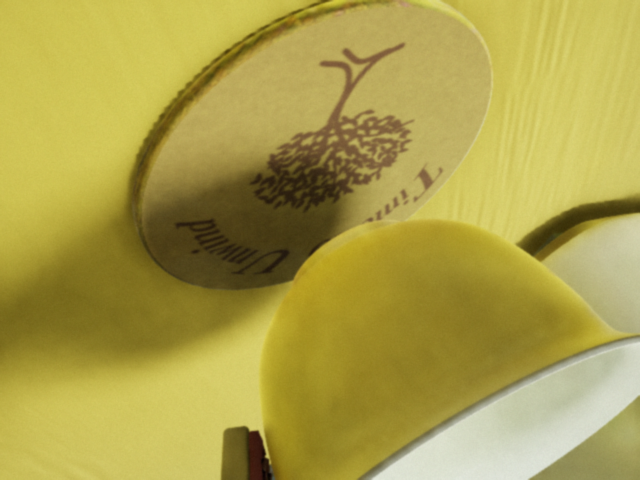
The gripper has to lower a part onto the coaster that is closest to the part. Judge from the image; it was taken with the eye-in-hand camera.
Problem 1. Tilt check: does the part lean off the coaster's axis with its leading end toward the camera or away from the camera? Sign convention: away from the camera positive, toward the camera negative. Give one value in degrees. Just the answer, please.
1
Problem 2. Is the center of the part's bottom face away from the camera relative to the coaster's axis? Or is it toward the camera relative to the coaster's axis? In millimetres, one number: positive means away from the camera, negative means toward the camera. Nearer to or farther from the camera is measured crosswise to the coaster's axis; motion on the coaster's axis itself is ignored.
4.7
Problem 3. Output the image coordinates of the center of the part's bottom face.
[352, 266]
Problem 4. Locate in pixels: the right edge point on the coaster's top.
[494, 66]
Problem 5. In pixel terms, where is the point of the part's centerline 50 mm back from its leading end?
[464, 448]
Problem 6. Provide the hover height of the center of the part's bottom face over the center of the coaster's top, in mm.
24.4 mm
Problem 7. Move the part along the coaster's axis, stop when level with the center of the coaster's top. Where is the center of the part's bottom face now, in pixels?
[308, 193]
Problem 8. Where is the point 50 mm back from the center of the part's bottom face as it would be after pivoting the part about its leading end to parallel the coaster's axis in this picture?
[463, 450]
